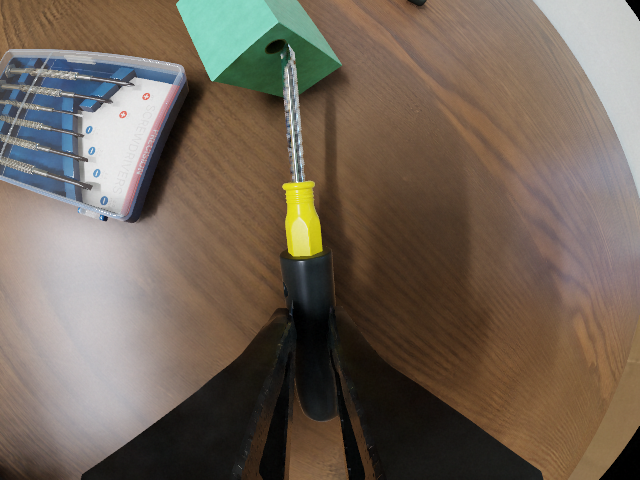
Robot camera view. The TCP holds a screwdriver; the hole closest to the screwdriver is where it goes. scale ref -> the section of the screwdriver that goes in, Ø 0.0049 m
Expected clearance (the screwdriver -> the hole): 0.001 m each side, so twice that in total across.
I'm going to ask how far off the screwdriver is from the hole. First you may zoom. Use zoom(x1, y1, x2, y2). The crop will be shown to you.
zoom(250, 0, 400, 150)
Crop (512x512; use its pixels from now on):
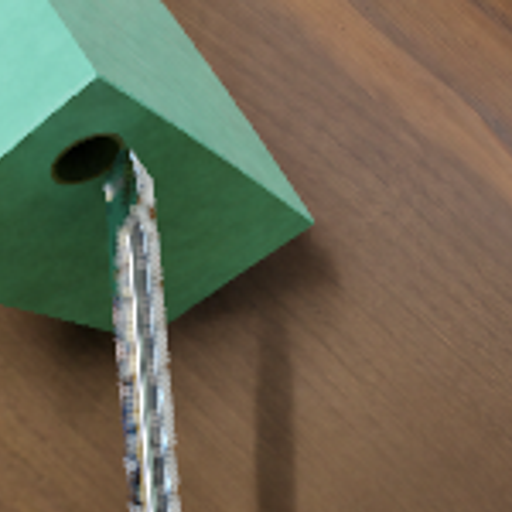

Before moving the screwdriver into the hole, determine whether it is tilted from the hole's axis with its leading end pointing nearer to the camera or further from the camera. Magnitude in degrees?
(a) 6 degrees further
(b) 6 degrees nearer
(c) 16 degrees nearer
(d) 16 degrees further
b

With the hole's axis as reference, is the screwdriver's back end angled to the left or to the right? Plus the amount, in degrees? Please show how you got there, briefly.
Leading end at (126, 149)
30 mm back along its center line: (150, 438)
If it were straight, that would be at (271, 392)
The difference has a component of 130.6 px to the left
At about 10.97 px/mm, that's 130.6 / 10.97 = 11.9 mm
Its back end leans asin(11.9 / 30) = 23° that way, so its leading end points to the right
So: 23 degrees left

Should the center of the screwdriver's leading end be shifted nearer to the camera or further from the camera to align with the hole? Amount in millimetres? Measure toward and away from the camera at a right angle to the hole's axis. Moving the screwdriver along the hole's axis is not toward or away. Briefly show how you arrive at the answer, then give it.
Leading end at (126, 149), hole at (87, 159)
Gap along the axis ≈ 0.6 mm
Pushed straight in, it lands at (123, 145)
Its miss has a component of 5.7 px further from the camera
Scale that way ≈ 5.32 px/mm
Offset = 5.7 / 5.32 = 1.1 mm
So: 1.1 mm nearer

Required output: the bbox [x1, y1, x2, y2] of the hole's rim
[55, 136, 119, 181]

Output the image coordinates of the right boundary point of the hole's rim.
(118, 141)

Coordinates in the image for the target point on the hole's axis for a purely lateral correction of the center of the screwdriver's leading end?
(90, 163)
